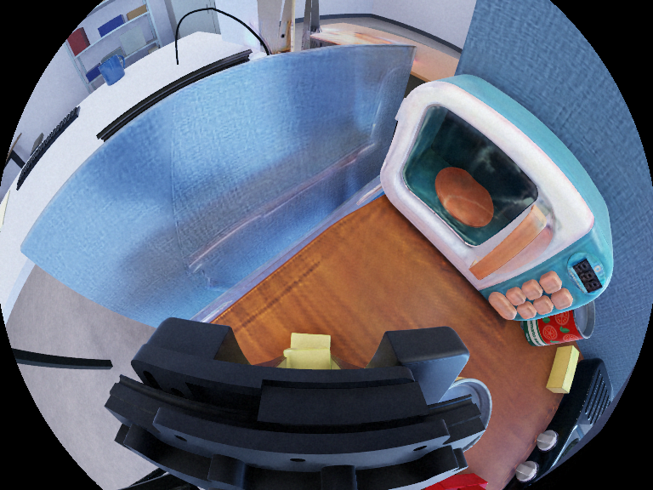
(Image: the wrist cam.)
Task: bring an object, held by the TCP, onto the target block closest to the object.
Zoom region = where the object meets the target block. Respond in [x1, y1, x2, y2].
[240, 300, 350, 410]
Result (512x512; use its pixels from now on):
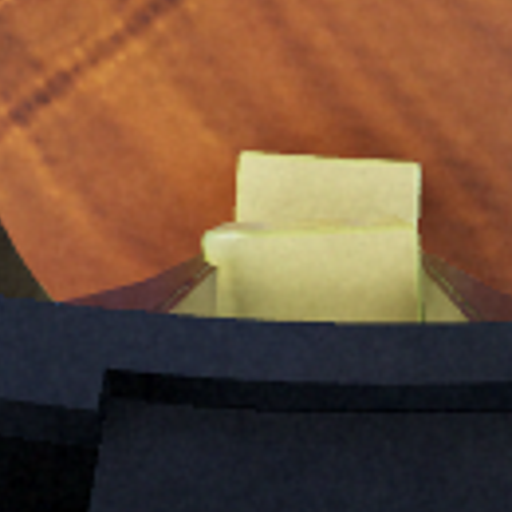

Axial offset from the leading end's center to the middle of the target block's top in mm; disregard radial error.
Hard to tell when looking along the axis: about 0 to 4 mm. A look from the side would settle it.
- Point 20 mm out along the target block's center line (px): (321, 253)
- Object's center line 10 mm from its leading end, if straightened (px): (317, 320)
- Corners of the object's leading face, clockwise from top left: (223, 222), (402, 212), (417, 396), (236, 407)

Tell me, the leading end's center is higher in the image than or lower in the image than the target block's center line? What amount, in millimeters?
Lower, 11 mm

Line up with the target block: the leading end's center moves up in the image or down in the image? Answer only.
Up
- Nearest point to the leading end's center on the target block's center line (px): (324, 245)
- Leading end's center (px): (319, 312)
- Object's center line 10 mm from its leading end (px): (319, 320)
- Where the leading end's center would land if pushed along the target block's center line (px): (319, 311)
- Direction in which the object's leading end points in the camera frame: [-0.07, 0.39, 0.92]
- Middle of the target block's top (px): (324, 244)

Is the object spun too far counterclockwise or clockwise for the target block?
Counterclockwise
